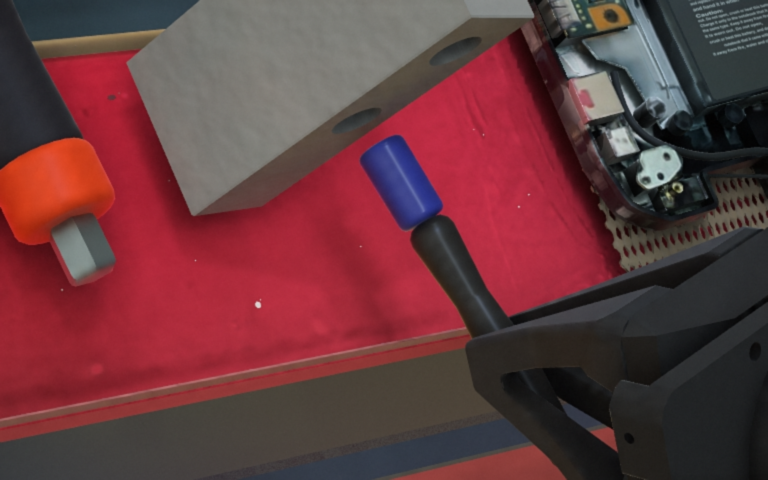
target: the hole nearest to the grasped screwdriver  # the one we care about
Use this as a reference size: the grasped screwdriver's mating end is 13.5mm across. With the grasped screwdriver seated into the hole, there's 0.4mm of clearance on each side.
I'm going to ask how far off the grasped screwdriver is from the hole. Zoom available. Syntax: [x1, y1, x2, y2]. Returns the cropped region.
[280, 50, 540, 310]
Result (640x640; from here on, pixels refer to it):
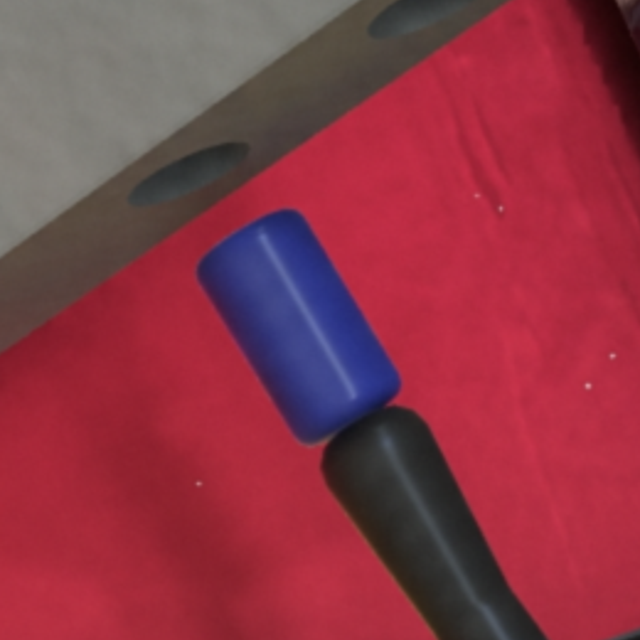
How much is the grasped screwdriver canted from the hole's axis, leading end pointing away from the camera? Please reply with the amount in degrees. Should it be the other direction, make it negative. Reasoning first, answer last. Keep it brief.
If it were straight, the grasped screwdriver would be seen about 76° from end-on
It's seen about 82° from end-on
Its rear end leans 82 - 76 = 6° away from the camera, so its leading end points towards the camera
So: -6
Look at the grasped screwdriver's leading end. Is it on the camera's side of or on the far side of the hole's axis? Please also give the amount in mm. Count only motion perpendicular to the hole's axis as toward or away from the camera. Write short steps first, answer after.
Leading end at (241, 234), hole at (188, 174)
Gap along the axis ≈ 7.4 mm
Pushed straight in, it lands at (213, 173)
Its miss has a component of 9.7 px away from the camera
Scale that way ≈ 2.41 px/mm
Offset = 9.7 / 2.41 = 4.0 mm
So: Far side, 4.0 mm
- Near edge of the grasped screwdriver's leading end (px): (238, 226)
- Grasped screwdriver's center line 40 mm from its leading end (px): (437, 550)
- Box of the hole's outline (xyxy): [126, 141, 250, 206]
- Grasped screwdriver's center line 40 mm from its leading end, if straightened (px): (394, 569)
